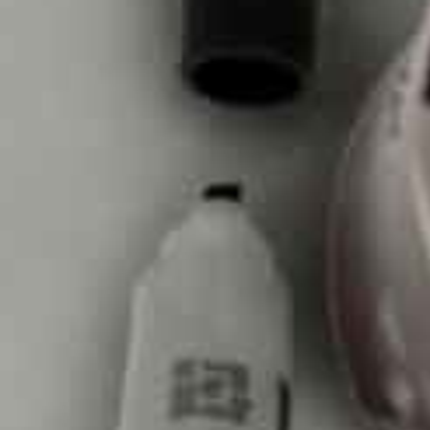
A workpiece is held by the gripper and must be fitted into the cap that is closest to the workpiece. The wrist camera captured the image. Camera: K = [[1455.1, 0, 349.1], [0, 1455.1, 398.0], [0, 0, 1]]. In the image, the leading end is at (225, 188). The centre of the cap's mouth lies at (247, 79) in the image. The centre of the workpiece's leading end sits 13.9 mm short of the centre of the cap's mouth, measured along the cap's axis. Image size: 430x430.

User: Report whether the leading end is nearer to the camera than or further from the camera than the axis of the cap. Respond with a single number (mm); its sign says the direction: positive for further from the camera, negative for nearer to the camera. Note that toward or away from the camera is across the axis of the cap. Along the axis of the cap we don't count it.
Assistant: 0.2
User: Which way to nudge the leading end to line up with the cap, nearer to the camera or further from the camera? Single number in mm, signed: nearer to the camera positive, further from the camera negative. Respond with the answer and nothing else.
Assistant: 0.2
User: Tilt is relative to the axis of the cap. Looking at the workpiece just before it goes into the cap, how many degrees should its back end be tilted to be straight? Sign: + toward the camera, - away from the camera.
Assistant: -29°
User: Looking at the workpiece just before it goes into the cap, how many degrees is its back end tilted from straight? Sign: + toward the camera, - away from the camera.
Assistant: +29°
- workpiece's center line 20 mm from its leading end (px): (218, 307)
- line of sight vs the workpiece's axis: 39°
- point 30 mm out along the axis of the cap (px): (232, 321)
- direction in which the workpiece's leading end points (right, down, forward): [-0.02, -0.73, 0.68]
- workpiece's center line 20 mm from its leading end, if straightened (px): (215, 354)
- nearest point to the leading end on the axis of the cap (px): (240, 188)
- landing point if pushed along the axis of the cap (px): (232, 79)
